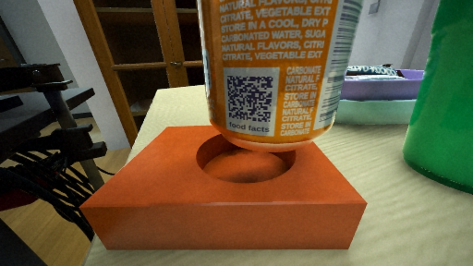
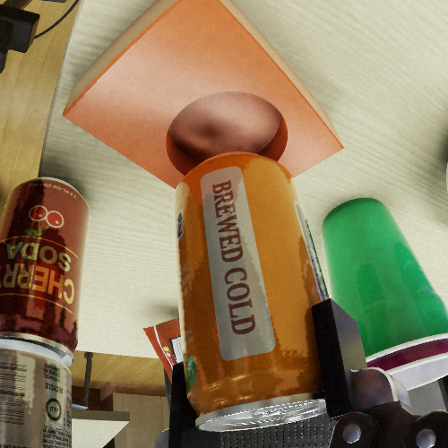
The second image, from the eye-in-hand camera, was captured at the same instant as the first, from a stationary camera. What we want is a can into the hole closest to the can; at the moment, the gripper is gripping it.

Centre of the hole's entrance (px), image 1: (245, 149)
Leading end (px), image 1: (265, 129)
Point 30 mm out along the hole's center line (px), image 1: (243, 100)
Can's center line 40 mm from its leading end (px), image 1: (271, 40)
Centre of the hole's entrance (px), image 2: (227, 143)
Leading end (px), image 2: (232, 187)
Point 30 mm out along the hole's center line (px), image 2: (234, 187)
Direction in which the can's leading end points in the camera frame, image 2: [-0.16, -0.84, 0.53]
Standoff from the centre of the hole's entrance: 1.6 cm
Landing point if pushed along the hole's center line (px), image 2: (229, 163)
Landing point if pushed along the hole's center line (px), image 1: (265, 155)
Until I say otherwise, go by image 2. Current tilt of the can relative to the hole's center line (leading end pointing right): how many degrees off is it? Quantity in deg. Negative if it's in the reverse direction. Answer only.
-1
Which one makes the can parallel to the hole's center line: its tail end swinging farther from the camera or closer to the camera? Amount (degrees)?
Closer, 1°
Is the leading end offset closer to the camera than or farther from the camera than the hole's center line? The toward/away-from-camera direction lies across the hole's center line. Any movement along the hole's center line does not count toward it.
Farther
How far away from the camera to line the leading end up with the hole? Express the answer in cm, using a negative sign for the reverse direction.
-1.4
